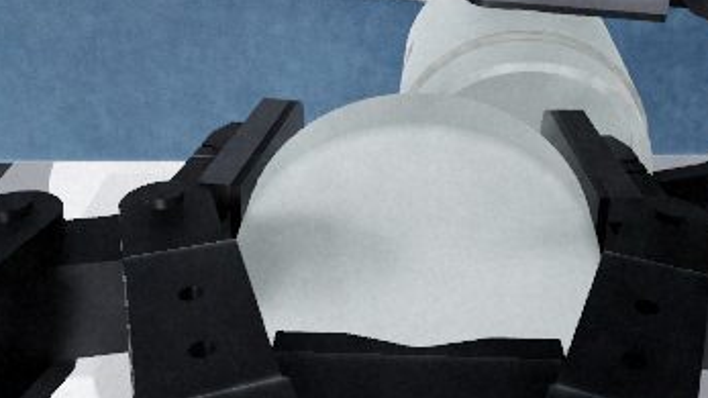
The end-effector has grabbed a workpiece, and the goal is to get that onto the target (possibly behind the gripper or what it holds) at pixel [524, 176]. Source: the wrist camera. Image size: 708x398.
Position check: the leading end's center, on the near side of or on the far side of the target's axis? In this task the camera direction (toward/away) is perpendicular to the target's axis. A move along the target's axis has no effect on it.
Near side

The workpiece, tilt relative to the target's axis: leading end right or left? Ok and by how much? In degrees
Left, 1°

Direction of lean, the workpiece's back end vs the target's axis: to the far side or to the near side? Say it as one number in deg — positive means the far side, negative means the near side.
-2

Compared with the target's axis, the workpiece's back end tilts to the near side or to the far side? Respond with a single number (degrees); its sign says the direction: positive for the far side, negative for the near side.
-2

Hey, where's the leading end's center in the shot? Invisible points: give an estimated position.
(418, 244)

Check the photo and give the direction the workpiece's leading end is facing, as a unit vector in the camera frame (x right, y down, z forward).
[-0.01, -0.39, 0.92]

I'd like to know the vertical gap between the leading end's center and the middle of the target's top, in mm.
19.7 mm

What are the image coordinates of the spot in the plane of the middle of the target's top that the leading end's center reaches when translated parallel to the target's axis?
(422, 171)

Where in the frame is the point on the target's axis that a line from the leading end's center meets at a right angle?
(535, 250)

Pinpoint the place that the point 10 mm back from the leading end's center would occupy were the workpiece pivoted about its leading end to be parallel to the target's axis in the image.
(416, 290)
